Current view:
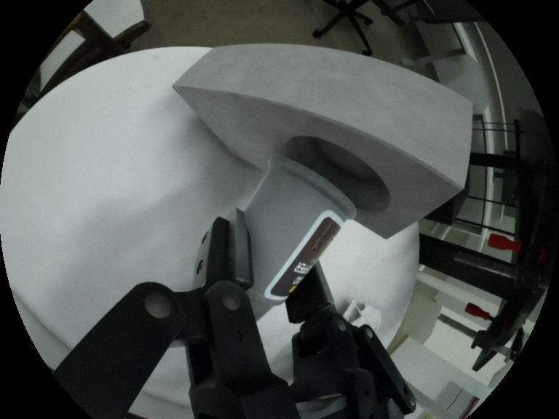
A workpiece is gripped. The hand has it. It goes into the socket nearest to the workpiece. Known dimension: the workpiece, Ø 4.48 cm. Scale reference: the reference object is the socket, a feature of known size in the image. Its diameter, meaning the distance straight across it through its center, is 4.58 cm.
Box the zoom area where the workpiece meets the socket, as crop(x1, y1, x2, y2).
crop(250, 70, 460, 280)
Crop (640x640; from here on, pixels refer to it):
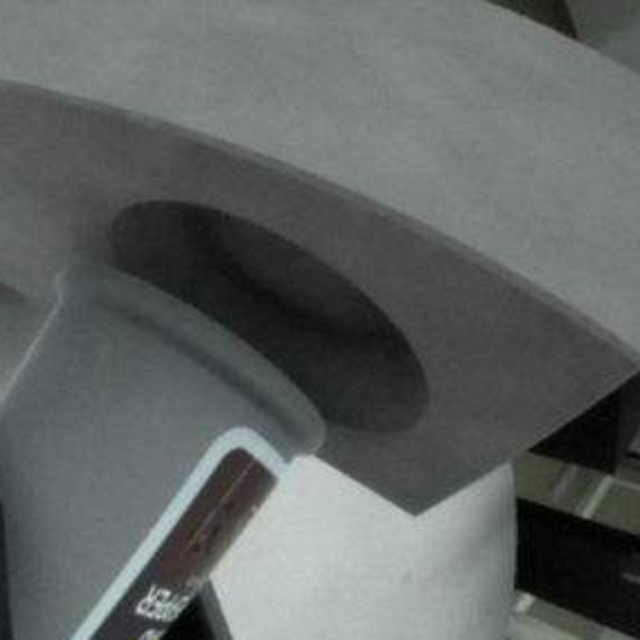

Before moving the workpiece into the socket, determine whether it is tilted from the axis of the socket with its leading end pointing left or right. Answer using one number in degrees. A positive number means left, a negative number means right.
-1

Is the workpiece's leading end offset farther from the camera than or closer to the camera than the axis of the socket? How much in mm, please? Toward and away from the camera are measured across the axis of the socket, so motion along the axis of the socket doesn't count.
13 mm farther

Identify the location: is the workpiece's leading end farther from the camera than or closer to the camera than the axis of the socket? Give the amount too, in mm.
13 mm farther

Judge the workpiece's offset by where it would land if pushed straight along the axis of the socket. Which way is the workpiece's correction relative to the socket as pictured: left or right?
Right

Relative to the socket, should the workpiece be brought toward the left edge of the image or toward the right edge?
It should be brought toward the right edge.

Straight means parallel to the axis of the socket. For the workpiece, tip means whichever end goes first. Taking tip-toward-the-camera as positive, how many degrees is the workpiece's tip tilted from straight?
6 degrees
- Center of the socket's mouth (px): (261, 330)
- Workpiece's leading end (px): (196, 350)
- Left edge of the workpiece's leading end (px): (71, 269)
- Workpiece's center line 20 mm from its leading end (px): (118, 464)
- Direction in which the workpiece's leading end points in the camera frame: [0.57, -0.82, -0.02]
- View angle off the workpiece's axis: 79 degrees
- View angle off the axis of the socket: 68 degrees
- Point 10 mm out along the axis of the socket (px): (221, 395)
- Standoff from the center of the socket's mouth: 3 mm
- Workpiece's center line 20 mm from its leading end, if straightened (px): (120, 465)
